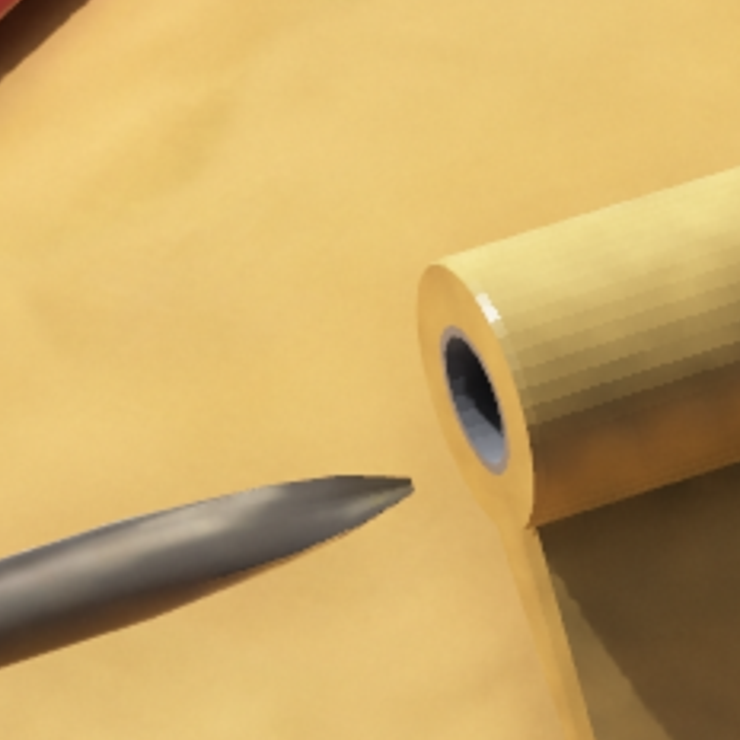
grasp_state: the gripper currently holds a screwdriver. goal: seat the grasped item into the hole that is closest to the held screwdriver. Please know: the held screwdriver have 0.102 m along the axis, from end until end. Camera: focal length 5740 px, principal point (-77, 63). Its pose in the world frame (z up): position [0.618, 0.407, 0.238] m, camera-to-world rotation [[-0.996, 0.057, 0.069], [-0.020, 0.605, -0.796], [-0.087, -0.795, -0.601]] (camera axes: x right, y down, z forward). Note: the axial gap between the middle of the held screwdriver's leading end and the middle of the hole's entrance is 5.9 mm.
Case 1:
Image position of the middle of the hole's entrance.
(474, 398)
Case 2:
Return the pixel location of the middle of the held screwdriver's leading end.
(411, 485)
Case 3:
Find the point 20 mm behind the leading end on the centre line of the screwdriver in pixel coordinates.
(67, 590)
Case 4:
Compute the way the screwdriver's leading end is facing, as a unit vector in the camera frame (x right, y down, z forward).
[0.94, -0.26, 0.23]
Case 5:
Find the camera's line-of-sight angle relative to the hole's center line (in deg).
73°
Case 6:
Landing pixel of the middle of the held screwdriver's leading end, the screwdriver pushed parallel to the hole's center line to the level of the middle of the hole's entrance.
(510, 453)
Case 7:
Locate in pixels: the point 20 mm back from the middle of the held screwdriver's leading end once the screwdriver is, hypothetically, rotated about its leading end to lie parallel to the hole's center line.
(68, 594)
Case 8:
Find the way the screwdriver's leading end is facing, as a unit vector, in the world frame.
[-0.93, -0.36, -0.01]
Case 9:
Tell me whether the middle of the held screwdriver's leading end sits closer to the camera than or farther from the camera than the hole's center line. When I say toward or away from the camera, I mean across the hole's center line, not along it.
closer
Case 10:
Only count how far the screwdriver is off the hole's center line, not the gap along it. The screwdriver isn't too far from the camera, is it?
No, it isn't.
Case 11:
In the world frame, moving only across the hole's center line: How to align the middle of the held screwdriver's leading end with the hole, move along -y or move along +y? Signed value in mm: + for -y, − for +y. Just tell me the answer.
4
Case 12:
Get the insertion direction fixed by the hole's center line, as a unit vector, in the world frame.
[-0.93, -0.37, 0.00]
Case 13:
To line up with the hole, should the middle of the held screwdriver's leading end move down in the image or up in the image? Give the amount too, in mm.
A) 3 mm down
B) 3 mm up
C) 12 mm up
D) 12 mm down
B
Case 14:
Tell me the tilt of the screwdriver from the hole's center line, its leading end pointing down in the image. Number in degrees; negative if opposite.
1
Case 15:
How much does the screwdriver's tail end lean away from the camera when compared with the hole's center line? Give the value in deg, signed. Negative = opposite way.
0
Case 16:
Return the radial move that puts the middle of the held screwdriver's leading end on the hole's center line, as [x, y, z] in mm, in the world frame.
[1.7, -4.4, 0.4]
